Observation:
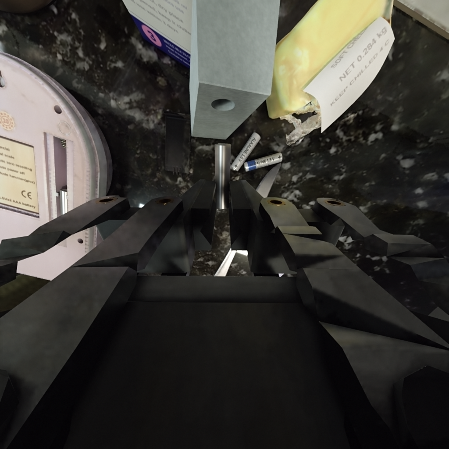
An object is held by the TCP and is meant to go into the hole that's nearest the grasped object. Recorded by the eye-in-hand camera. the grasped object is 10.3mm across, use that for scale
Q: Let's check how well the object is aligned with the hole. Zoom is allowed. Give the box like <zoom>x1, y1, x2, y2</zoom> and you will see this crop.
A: <zoom>130, 50, 280, 200</zoom>
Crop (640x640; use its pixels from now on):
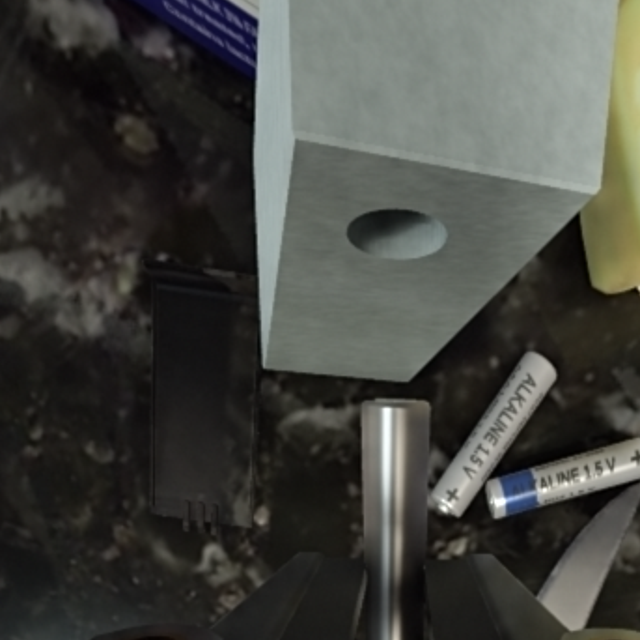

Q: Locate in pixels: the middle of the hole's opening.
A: (396, 235)

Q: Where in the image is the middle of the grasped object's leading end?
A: (395, 399)

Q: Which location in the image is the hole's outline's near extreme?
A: (397, 208)

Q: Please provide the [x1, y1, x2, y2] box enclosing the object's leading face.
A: [361, 399, 430, 400]

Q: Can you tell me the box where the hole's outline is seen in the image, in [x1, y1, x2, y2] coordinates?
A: [346, 208, 446, 259]

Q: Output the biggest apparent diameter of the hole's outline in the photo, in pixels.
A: 100

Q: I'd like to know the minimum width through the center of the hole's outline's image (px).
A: 50

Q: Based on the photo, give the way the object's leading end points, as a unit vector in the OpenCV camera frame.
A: [0.01, -0.86, -0.50]

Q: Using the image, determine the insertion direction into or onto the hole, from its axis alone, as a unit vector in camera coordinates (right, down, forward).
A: [0.02, -0.95, -0.30]

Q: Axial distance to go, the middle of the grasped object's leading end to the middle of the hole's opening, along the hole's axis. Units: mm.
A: 22.9 mm

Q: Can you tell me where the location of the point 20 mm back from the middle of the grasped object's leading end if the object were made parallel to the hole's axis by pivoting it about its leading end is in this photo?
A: (393, 541)

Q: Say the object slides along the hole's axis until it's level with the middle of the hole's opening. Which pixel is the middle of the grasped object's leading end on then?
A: (398, 211)

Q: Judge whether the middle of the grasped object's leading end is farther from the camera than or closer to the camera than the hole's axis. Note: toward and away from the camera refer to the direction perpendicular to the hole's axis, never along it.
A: Closer

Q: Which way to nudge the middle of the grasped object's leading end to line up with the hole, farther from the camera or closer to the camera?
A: Farther

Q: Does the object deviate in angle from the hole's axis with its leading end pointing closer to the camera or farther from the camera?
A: Closer

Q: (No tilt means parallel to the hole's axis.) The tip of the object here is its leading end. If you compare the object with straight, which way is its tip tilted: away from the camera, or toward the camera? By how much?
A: Toward the camera, 12.4 degrees
